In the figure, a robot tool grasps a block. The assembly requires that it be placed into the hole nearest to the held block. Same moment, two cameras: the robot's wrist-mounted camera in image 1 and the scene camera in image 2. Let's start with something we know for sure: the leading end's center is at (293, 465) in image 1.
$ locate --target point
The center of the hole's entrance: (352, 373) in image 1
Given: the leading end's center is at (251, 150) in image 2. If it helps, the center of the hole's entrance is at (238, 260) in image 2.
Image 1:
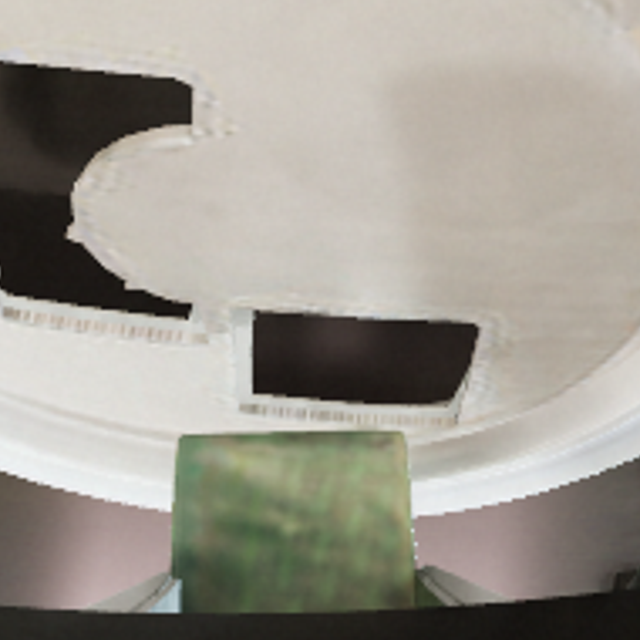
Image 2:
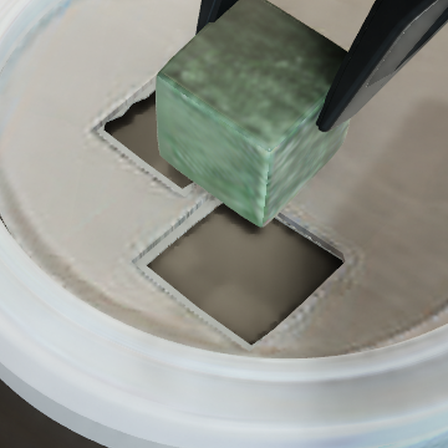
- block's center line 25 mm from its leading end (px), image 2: (257, 79)
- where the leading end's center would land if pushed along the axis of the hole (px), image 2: (248, 214)
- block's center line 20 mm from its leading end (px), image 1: (295, 602)
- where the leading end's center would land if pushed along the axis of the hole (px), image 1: (307, 332)
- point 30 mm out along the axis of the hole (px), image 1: (339, 550)

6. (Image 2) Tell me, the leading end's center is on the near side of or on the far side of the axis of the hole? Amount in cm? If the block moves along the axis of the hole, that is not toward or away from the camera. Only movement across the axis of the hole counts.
far side, 1.37 cm

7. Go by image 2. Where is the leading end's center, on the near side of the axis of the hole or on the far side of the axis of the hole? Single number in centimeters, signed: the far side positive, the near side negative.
1.37
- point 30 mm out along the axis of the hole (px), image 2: (241, 174)
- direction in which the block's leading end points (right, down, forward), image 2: [0.04, 0.45, 0.89]
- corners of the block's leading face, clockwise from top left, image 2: (155, 157), (241, 74), (346, 144), (262, 233)

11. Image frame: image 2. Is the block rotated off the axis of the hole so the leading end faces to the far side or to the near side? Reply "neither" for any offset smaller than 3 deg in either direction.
far side

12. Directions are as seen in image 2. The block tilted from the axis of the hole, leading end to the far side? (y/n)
yes
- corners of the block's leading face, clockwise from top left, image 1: (173, 429), (408, 423), (398, 494), (195, 498)

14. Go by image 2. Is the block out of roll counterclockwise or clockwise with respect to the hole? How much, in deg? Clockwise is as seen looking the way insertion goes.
counterclockwise, 1.2 deg

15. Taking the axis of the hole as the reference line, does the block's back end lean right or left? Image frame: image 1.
right
